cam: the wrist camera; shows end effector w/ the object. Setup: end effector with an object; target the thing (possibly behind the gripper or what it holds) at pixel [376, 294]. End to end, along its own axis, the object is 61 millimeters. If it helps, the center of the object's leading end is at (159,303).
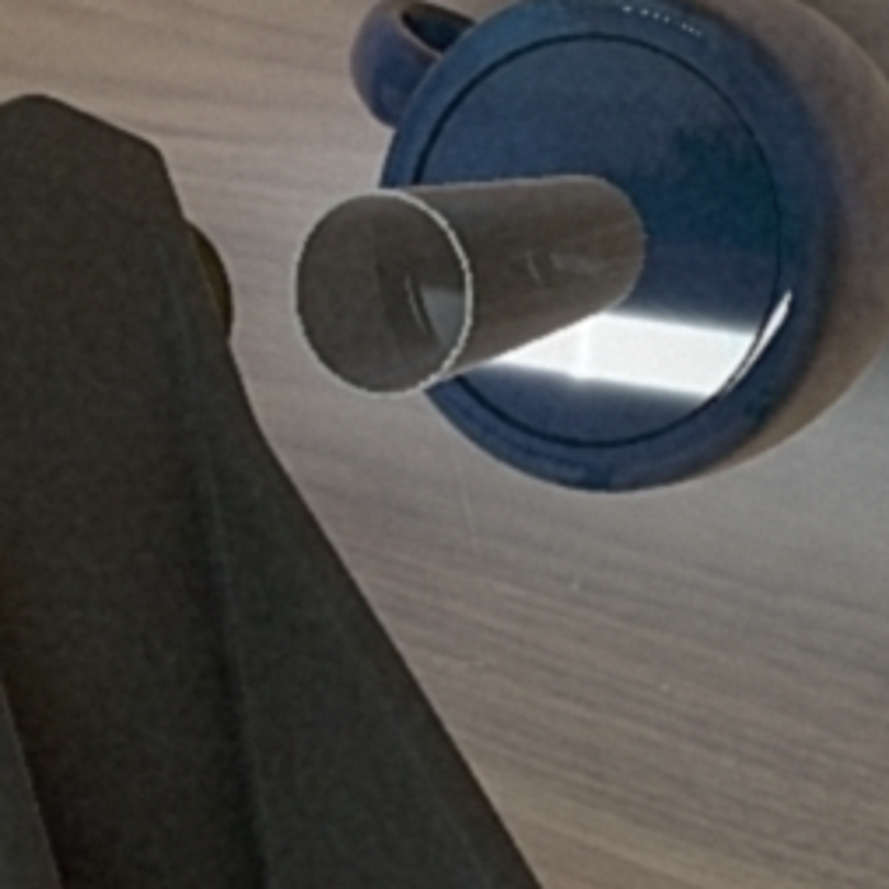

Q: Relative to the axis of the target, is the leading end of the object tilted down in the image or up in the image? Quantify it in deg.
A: 0.3 degrees up

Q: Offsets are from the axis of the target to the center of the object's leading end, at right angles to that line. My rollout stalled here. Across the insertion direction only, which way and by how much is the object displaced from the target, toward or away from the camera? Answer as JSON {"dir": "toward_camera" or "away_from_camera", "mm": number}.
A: {"dir": "away_from_camera", "mm": 10.6}

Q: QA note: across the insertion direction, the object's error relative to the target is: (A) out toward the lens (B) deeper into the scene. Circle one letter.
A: B

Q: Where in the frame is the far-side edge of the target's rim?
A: (295,310)

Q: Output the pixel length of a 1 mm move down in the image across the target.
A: 11.2

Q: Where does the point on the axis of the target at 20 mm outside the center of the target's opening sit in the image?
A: (248,323)

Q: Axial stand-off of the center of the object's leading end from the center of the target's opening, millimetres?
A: 17.4 mm

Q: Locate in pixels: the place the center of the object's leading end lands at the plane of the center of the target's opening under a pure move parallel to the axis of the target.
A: (276,283)

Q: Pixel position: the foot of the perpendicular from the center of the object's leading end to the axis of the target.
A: (268,319)
